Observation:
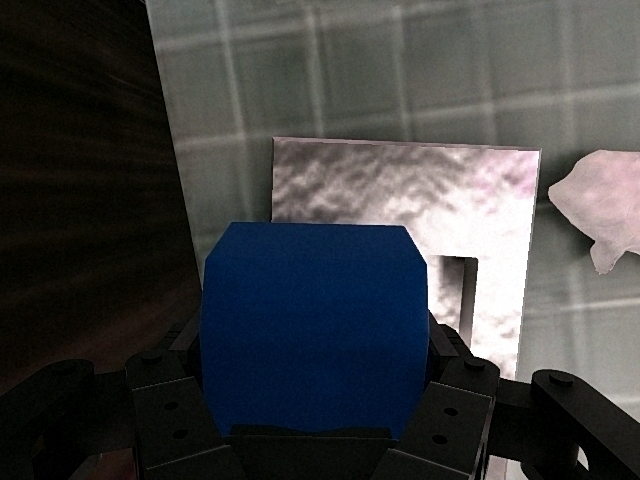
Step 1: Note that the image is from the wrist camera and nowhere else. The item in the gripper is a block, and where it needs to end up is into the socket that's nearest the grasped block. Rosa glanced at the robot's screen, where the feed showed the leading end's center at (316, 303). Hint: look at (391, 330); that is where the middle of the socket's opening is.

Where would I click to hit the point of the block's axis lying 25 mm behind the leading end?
(314, 337)

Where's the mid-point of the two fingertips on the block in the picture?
(314, 334)

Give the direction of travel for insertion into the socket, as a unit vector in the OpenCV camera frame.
[0.09, -0.12, 0.99]

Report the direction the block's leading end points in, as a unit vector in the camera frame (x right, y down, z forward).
[0.01, -0.32, 0.95]

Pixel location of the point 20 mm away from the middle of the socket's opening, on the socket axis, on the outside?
(395, 347)

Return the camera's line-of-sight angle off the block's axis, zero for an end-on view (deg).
26.9

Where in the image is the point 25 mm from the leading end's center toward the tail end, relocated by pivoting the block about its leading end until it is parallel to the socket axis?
(308, 323)

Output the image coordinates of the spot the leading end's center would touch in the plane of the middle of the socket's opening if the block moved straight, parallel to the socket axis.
(320, 292)

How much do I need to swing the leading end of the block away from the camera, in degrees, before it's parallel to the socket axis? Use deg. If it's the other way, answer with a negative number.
11.8

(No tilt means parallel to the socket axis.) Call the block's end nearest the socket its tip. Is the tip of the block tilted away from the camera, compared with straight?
No

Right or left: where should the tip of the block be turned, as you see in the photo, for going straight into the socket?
right

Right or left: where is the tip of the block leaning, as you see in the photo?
left

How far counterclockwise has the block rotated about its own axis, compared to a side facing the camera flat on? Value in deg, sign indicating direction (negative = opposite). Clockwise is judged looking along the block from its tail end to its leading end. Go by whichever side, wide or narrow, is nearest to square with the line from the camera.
0.7

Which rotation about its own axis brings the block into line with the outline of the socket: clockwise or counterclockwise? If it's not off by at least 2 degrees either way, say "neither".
neither

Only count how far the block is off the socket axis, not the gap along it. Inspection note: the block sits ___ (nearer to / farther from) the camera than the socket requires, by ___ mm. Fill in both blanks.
Nearer to, 15 mm

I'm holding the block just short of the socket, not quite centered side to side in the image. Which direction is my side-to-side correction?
Rightward.
